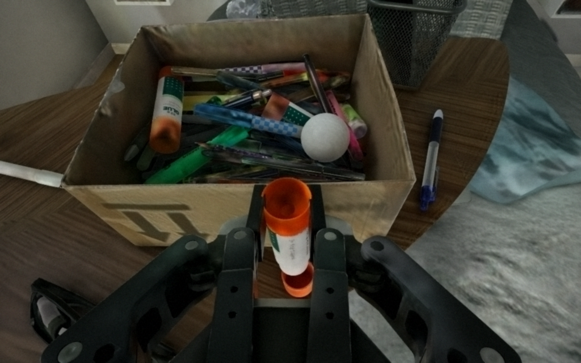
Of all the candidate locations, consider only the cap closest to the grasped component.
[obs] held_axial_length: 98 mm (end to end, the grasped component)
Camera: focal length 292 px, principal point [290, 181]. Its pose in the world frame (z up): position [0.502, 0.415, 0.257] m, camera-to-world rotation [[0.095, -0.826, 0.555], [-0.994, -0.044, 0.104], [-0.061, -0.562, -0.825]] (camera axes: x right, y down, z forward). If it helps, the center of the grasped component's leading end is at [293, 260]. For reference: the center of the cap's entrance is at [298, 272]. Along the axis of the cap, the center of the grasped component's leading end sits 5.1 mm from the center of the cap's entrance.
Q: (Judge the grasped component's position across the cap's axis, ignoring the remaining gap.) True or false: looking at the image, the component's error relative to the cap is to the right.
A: False

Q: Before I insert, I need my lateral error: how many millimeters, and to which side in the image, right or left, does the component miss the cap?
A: 2.2 mm, left

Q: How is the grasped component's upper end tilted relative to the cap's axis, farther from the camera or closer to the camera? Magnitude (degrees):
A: 1° closer

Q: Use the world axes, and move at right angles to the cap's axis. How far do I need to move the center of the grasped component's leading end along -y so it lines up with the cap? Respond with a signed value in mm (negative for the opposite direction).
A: 4.0

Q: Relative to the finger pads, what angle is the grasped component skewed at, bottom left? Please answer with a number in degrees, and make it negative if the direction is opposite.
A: -2

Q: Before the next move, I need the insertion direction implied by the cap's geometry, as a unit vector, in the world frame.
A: [0.00, 0.00, -1.00]

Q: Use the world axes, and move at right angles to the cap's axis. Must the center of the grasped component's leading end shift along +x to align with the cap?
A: No

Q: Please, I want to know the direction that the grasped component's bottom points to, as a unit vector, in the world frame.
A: [0.01, 0.02, -1.00]

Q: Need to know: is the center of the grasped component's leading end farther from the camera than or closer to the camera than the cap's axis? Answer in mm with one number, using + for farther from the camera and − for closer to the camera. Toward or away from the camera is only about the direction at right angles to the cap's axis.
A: 8.6

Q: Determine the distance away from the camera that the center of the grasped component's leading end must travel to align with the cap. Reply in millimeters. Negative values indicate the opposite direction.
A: -8.6
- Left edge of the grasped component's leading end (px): [278, 262]
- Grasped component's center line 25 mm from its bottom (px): [292, 249]
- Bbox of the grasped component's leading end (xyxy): [278, 246, 308, 275]
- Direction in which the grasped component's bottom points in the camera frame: [0.05, 0.55, 0.83]
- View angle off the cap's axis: 17°
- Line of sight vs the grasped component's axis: 18°
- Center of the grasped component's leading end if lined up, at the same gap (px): [297, 270]
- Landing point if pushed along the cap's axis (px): [293, 262]
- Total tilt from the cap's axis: 1°
